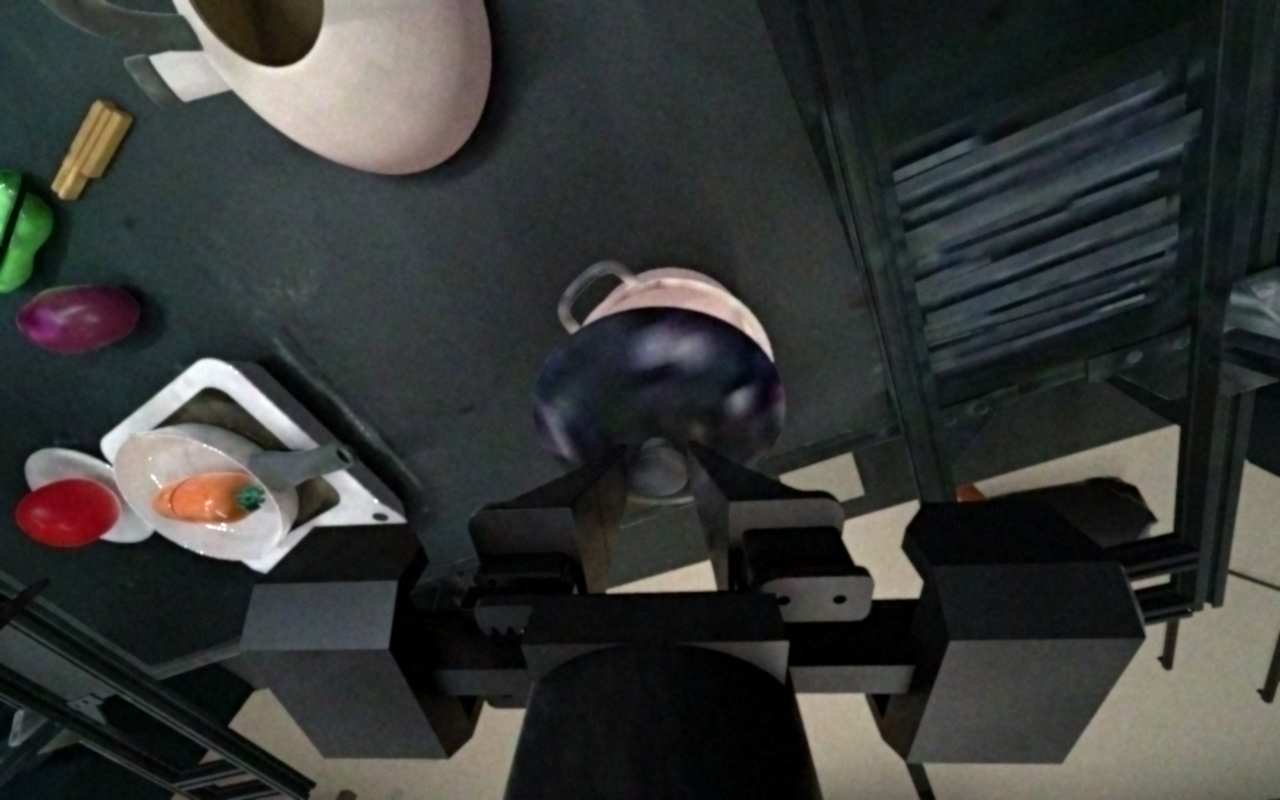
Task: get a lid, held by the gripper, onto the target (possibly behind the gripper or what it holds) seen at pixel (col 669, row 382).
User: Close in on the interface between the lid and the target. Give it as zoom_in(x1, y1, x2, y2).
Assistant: zoom_in(470, 240, 900, 670)
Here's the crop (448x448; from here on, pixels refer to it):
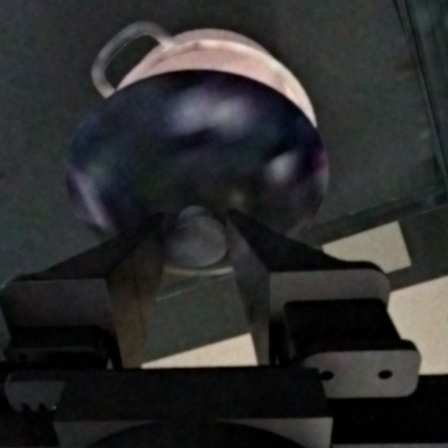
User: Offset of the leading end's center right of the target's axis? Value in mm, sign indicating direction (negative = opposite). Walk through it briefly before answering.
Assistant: Leading end at [195, 187], target at [208, 148]
Gap along the axis ≈ 39.6 mm
Pushed straight on, it lands at [196, 149]
Its miss has a component of 11.2 px left
Scale that way ≈ 1.92 px/mm
Offset = 11.2 / 1.92 = 5.8 mm
Final answer: -5.8
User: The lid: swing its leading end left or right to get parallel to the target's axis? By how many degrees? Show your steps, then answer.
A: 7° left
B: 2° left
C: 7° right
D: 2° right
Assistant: Leading end at [195, 187]
30 mm back along its center line: [196, 237]
If it were straight, that would be at [194, 226]
The difference has a component of 2.1 px right
At about 2.59 px/mm, that's 2.1 / 2.59 = 0.8 mm
Its tail end leans asin(0.8 / 30) = 2° that way, so its leading end points left
Final answer: D
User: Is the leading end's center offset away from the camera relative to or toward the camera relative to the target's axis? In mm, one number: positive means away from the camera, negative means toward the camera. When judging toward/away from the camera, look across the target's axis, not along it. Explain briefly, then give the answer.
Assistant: Leading end at [195, 187], target at [208, 148]
Gap along the axis ≈ 39.6 mm
Pushed straight on, it lands at [196, 149]
Its miss has a component of 1.4 px away from the camera
Scale that way ≈ 1.74 px/mm
Offset = 1.4 / 1.74 = 0.8 mm
Final answer: +0.8
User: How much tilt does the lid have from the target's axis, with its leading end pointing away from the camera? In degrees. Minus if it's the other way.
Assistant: -10
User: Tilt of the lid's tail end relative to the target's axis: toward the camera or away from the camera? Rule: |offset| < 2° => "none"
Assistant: away
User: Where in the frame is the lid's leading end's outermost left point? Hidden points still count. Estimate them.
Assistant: [68, 188]
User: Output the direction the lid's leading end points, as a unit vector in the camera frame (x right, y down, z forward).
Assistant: [0.02, -0.61, 0.80]
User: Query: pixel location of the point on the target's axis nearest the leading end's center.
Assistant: [208, 186]
